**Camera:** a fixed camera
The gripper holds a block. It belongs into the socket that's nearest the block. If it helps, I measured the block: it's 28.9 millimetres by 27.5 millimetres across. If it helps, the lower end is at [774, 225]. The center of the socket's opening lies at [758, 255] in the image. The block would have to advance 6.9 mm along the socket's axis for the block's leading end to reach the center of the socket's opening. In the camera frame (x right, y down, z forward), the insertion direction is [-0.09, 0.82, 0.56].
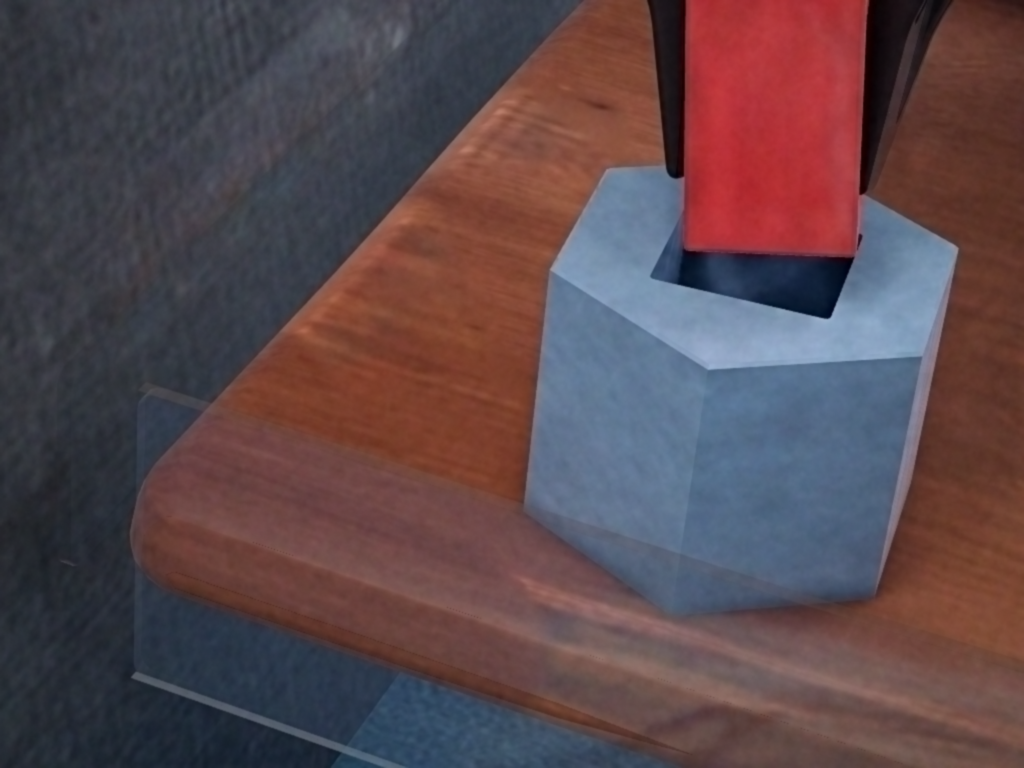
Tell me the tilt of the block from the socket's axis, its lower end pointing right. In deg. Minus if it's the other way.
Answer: +7
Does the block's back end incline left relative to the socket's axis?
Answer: Yes
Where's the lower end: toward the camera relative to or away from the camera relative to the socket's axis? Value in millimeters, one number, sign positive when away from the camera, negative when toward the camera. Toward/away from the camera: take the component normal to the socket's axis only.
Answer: -0.8
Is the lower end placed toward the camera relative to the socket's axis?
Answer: Yes
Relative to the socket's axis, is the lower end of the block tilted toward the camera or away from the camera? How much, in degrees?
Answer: 9 degrees toward
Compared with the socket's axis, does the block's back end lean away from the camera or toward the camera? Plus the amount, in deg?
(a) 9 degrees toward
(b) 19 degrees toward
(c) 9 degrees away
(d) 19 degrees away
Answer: c
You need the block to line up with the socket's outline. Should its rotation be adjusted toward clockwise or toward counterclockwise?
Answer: It should be adjusted toward clockwise.
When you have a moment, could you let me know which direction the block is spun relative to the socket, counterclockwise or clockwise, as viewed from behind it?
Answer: Counterclockwise
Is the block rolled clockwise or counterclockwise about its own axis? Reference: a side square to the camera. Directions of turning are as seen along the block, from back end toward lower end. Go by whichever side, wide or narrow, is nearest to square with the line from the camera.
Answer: Clockwise
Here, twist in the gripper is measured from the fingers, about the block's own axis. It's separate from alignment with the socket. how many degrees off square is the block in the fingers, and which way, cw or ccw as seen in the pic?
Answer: 8° ccw
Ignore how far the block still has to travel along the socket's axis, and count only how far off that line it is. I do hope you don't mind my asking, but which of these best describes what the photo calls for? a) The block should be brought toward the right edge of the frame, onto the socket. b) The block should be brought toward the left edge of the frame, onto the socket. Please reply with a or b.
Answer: b
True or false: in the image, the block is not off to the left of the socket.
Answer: True
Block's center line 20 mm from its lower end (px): [777, 115]
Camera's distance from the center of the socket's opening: 49.8 cm
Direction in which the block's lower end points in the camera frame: [0.02, 0.91, 0.42]
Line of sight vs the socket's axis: 59 degrees
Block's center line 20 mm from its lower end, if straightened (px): [791, 123]
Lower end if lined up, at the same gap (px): [763, 221]
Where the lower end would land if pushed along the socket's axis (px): [769, 259]
